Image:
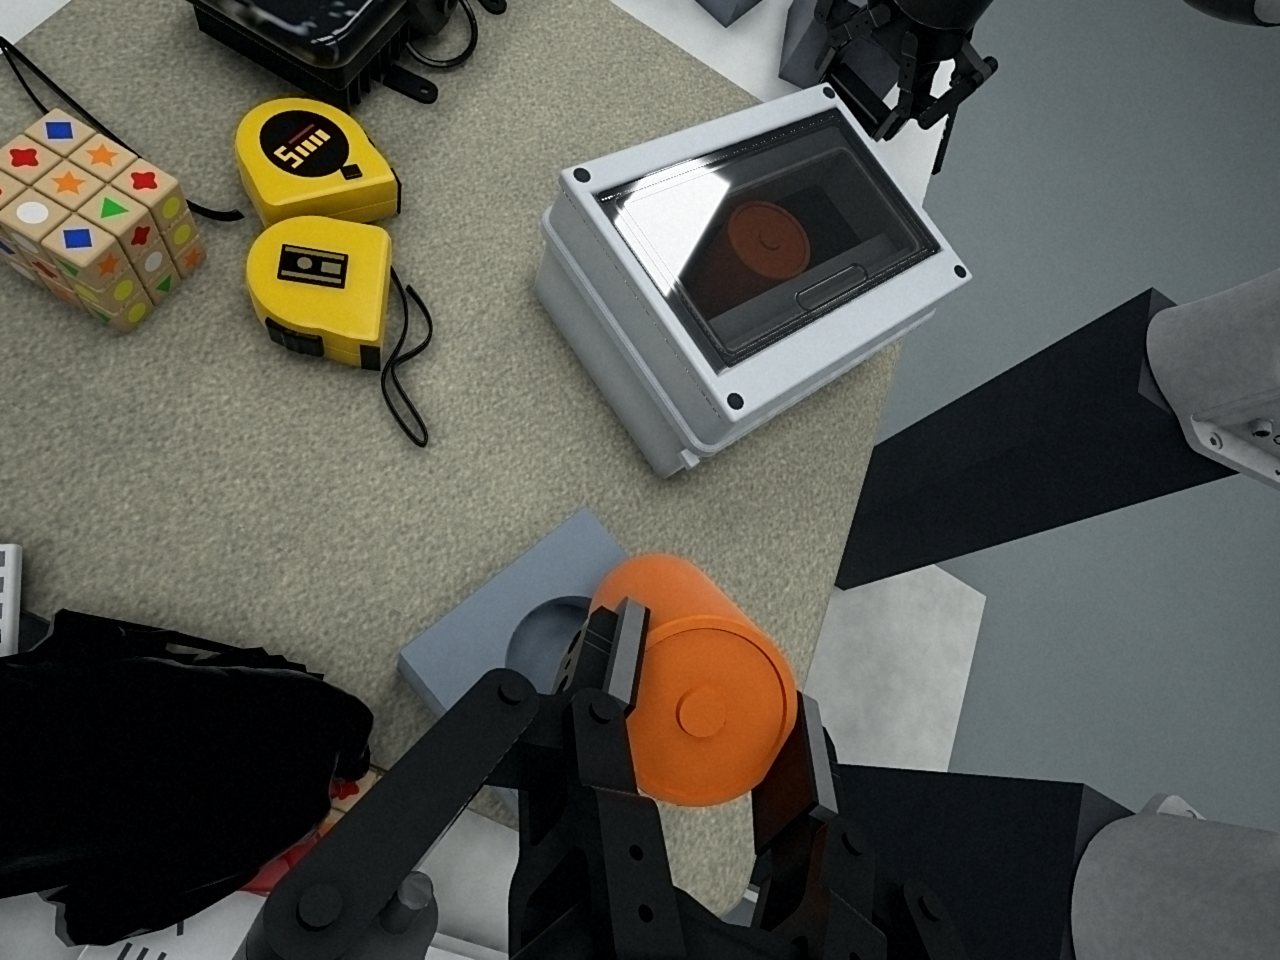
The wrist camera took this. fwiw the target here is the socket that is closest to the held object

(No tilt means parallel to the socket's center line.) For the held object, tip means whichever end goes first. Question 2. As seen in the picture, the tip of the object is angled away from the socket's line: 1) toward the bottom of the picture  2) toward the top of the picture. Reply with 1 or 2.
2
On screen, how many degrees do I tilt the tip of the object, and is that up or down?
18°, down
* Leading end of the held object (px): (655, 620)
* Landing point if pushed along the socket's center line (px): (627, 632)
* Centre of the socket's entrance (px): (574, 664)
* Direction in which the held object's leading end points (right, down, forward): [-0.12, -0.08, 0.99]
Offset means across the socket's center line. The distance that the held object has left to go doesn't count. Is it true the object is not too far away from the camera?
No
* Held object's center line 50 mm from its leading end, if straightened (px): (714, 598)
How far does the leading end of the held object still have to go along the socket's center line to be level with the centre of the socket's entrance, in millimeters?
Hard to tell when looking along the axis: roughly 24 to 53 mm. A look from the side would help.
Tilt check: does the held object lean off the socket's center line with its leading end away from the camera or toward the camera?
Away
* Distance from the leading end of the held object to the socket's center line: 25.0 mm
